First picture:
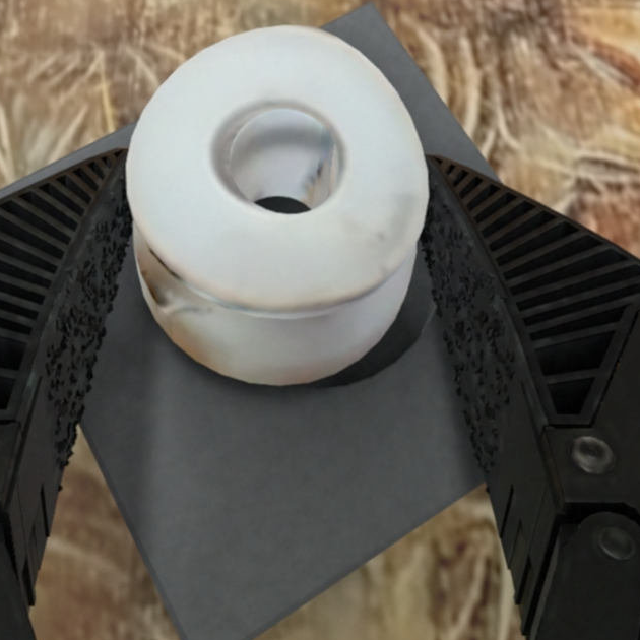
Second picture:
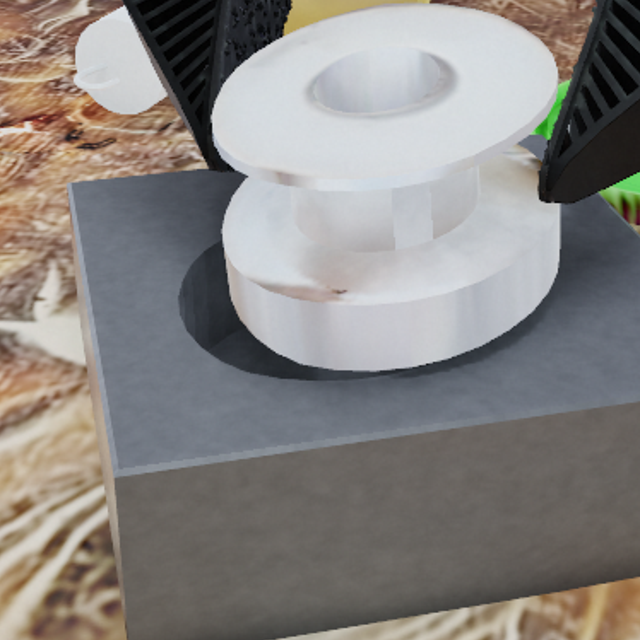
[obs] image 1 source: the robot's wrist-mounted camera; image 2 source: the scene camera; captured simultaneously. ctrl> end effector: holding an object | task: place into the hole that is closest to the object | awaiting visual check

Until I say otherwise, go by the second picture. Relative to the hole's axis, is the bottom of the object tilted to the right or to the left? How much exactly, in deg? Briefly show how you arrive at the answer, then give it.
Bottom at (385, 257)
30 mm back along its center line: (373, 87)
If it were straight, that would be at (386, 74)
The difference has a component of 13.3 px to the left
At about 6.94 px/mm, that's 13.3 / 6.94 = 1.9 mm
Its tail end leans asin(1.9 / 30) = 4° that way, so its bottom points to the right
=> right, 4 degrees
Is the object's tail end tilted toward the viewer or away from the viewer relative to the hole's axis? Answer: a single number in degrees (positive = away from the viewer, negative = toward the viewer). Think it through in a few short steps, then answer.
Bottom at (385, 257)
30 mm back along its center line: (373, 87)
If it were straight, that would be at (386, 74)
The difference has a component of 10.2 px toward the viewer
At about 2.42 px/mm, that's 10.2 / 2.42 = 4.2 mm
Its tail end leans asin(4.2 / 30) = 8° that way, so its bottom points away from the viewer
=> -8
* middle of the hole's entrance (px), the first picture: (316, 240)
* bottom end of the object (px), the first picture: (279, 240)
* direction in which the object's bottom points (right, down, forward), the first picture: [-0.06, 0.60, 0.80]
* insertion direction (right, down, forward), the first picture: [-0.04, 0.47, 0.88]
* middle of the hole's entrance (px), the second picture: (336, 287)
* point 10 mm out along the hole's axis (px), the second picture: (336, 230)
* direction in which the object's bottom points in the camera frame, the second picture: [0.08, 0.84, 0.54]
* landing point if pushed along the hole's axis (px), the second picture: (385, 288)
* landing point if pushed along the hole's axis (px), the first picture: (279, 249)
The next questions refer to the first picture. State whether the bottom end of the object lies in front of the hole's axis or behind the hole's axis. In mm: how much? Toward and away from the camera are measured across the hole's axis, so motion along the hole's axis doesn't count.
in front, 2.5 mm
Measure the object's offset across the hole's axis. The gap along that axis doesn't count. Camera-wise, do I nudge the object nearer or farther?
farther
